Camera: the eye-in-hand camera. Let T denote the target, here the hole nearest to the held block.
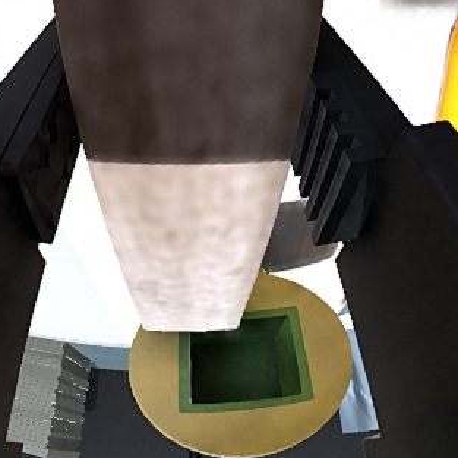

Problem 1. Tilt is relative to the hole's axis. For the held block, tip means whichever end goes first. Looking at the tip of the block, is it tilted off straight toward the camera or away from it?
Away

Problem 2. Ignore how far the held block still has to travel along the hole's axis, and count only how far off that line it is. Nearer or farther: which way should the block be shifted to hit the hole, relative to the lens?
Nearer

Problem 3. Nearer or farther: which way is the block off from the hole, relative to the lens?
Farther

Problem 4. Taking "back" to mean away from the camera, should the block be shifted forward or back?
forward

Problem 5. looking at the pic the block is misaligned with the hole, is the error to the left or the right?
to the left
